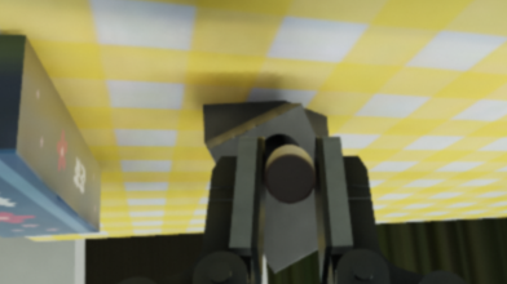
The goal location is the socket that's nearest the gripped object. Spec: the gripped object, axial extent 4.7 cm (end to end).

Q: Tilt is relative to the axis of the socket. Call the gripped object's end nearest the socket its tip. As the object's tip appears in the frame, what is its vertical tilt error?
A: Tip tilted down
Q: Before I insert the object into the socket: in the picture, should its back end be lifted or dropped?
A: Dropped
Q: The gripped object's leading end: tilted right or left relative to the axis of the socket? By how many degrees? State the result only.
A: 12 deg right
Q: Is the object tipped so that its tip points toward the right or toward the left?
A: Its tip points toward the right.
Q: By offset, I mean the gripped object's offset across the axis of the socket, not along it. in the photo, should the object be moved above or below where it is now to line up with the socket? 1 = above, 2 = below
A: 1
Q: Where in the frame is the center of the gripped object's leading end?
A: [289, 166]
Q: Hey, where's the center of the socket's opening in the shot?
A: [280, 155]
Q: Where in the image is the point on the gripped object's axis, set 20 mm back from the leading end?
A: [289, 170]
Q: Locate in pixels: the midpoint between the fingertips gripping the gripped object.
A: [290, 175]
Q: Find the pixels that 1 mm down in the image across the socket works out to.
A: 2.6
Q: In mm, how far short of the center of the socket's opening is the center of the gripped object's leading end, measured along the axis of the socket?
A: Hard to tell when looking along the axis: about 14 to 35 mm. A side view would help.
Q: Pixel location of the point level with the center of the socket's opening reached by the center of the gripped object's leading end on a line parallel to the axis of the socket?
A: [280, 161]
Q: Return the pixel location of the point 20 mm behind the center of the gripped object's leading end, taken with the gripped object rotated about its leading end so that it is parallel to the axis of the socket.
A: [302, 174]
